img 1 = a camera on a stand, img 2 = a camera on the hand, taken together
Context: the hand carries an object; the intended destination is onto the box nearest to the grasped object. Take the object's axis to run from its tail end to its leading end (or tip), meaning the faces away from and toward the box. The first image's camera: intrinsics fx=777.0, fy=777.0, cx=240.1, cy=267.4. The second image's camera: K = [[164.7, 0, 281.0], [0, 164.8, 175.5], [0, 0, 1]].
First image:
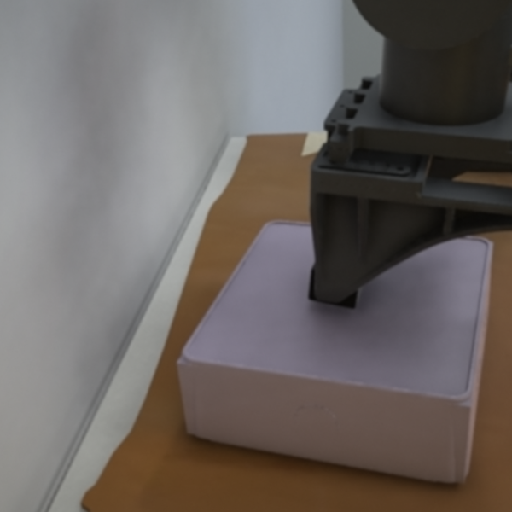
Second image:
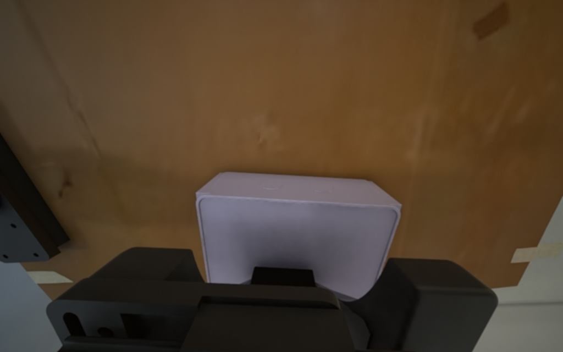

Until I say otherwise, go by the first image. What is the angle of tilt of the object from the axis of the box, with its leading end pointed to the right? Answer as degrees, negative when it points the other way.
-7
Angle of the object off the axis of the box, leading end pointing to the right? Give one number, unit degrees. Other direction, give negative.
-7
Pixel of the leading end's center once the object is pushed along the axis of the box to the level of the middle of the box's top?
[340, 286]
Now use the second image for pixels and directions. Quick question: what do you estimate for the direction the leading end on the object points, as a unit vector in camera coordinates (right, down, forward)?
[0.03, -0.22, 0.97]
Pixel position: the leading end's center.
[282, 279]
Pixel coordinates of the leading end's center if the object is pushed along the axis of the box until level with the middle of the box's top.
[283, 275]
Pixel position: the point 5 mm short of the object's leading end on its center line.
[282, 284]
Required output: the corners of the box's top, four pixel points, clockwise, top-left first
[197, 196], [399, 208], [360, 326], [214, 315]
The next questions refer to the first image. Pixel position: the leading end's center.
[340, 281]
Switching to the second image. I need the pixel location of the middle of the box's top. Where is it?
[291, 271]
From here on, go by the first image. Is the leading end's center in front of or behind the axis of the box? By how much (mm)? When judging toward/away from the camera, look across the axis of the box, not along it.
8 mm behind
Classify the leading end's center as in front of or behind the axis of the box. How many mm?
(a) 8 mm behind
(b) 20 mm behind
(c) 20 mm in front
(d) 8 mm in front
a
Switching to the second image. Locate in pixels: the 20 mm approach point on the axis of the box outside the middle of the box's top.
[291, 294]
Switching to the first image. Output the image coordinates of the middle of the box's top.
[349, 294]
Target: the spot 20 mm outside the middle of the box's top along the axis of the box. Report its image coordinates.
[349, 262]
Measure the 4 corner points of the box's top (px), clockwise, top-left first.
[269, 222], [489, 241], [466, 400], [182, 358]
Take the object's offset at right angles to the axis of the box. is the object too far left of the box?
yes
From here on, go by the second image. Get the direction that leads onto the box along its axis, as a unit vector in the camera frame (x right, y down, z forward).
[0.04, -0.34, 0.94]
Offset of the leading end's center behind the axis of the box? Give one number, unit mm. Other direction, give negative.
+6
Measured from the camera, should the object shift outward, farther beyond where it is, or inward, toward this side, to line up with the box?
Inward
